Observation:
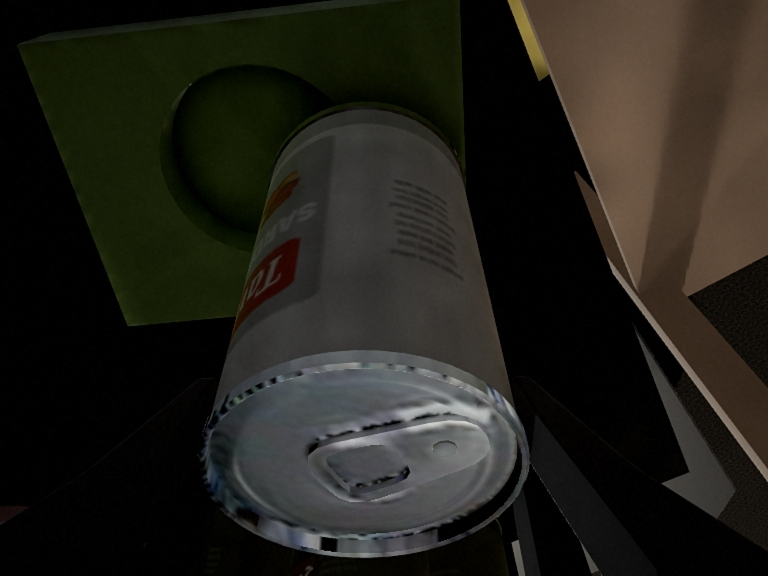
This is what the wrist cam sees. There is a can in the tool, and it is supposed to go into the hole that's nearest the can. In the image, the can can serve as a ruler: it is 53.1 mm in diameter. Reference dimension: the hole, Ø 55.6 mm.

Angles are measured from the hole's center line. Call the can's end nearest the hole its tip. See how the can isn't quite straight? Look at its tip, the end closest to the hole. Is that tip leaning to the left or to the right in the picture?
Left
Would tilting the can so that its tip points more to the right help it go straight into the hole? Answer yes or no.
yes
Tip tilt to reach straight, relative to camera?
8° away from the camera.
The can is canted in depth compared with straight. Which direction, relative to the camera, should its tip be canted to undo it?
Away from the camera
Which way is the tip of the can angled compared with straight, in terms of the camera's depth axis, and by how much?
Toward the camera, 8°
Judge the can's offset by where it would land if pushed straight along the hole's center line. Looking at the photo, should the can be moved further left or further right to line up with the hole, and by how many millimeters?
Further left, 30.6 mm
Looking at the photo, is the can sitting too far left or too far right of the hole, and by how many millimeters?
Too far right, 30.6 mm
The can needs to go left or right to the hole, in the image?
Left
